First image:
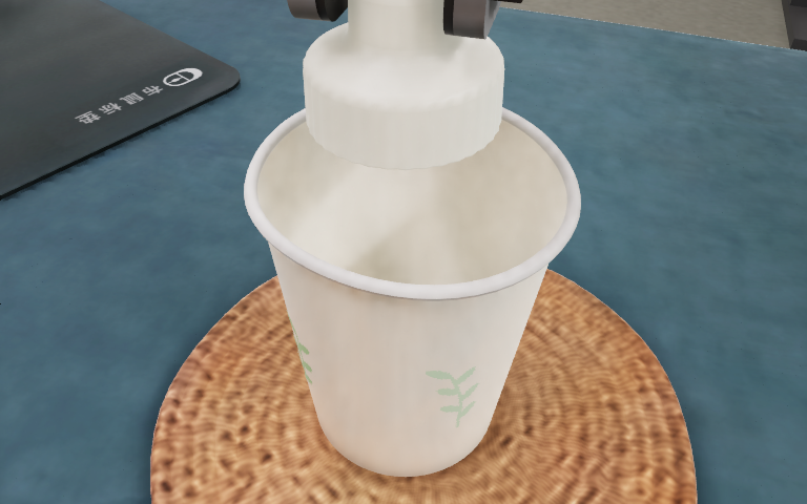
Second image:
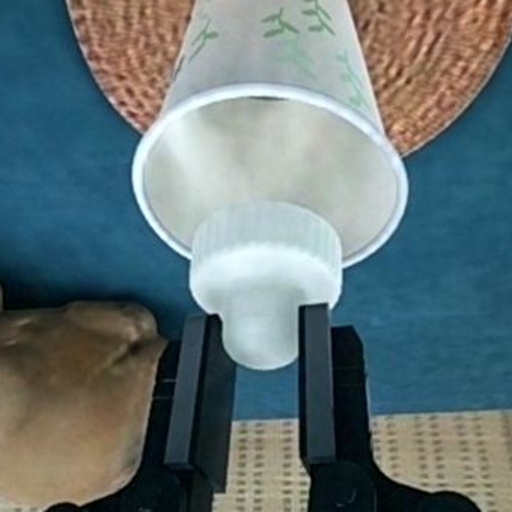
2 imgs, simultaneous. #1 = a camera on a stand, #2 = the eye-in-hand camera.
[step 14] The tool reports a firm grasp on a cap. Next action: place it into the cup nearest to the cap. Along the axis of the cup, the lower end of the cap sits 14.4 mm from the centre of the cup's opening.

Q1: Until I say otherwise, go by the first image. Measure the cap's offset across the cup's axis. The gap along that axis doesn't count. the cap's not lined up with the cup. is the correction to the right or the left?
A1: to the right
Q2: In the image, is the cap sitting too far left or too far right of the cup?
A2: Left
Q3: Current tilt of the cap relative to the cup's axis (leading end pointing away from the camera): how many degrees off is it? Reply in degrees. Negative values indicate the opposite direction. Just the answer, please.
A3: -1
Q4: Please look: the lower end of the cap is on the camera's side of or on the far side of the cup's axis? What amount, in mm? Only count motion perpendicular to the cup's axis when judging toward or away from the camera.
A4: 2 mm to the camera's side
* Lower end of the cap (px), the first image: (403, 116)
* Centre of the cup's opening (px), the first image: (415, 169)
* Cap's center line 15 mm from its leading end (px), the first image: (403, 44)
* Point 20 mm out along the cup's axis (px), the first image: (417, 86)
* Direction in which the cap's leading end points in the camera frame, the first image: [0.00, 0.75, 0.66]
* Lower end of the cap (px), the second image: (267, 251)
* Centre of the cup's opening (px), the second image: (273, 202)
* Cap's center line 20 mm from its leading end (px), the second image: (264, 316)
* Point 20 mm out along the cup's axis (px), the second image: (272, 262)
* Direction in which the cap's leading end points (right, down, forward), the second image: [0.03, -0.85, 0.52]
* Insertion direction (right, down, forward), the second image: [0.01, -0.86, 0.51]
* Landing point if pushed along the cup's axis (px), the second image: (267, 209)
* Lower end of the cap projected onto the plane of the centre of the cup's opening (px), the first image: (403, 174)
